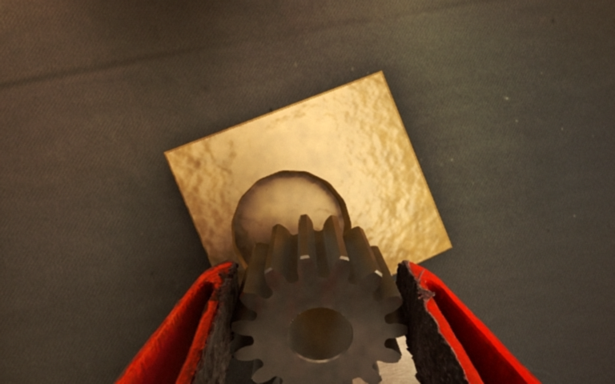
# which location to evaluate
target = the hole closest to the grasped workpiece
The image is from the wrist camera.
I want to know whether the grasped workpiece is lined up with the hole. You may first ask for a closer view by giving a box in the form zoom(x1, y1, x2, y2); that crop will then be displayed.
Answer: zoom(150, 14, 520, 384)
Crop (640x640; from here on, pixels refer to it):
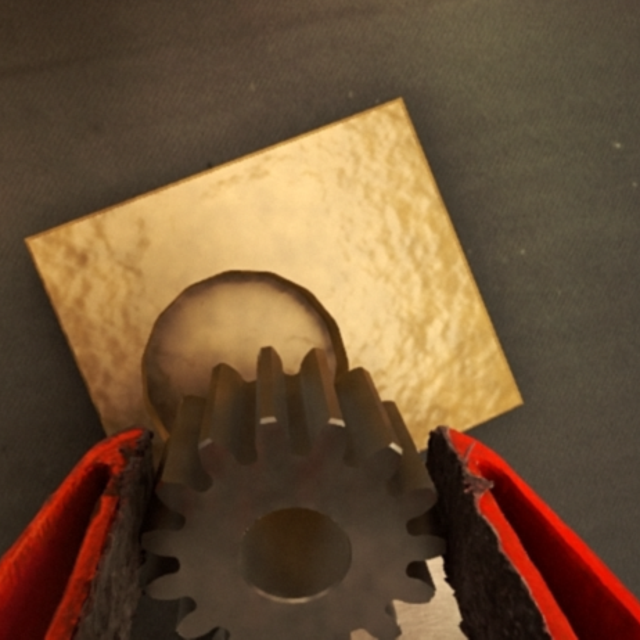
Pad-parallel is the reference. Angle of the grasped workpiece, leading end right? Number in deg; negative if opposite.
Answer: 0
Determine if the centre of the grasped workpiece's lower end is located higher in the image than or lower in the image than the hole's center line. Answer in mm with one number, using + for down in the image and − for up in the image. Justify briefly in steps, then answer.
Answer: Leading end at (286,455), hole at (247,373)
Gap along the axis ≈ 20.4 mm
Pushed straight in, it lands at (271,433)
Its miss has a component of 60.9 px down in the image
Scale that way ≈ 4.76 px/mm
Offset = 60.9 / 4.76 = 12.8 mm
Final answer: +12.8
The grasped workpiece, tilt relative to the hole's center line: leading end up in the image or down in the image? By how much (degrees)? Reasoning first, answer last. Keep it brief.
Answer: Leading end at (286,455)
20 mm back along its center line: (292,530)
If it were straight, that would be at (308,487)
The difference has a component of 45.4 px down in the image
At about 6.99 px/mm, that's 45.4 / 6.99 = 6.5 mm
Its tail end leans asin(6.5 / 20) = 19° that way, so its leading end points up in the image
Final answer: Up, 19°
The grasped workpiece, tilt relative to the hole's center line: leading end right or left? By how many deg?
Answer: Right, 6°
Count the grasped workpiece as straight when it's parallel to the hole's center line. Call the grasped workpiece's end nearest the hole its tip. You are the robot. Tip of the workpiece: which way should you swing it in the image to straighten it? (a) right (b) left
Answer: b
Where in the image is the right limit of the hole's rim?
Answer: (349,372)
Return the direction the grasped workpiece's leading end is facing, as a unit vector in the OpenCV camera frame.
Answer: [-0.02, -0.30, 0.95]
